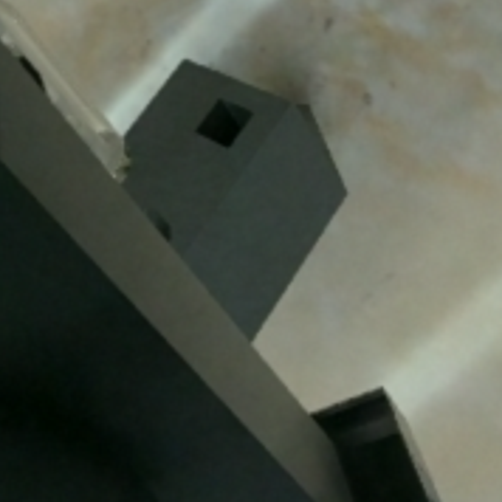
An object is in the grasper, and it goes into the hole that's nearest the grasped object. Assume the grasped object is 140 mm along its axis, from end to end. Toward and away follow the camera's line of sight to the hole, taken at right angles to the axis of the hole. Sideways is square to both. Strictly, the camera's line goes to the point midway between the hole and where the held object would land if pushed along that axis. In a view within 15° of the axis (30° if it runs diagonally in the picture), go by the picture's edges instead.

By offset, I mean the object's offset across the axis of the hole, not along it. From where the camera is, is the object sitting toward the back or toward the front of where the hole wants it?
back
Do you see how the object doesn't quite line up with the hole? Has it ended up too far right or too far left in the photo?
It's ended up too far right.
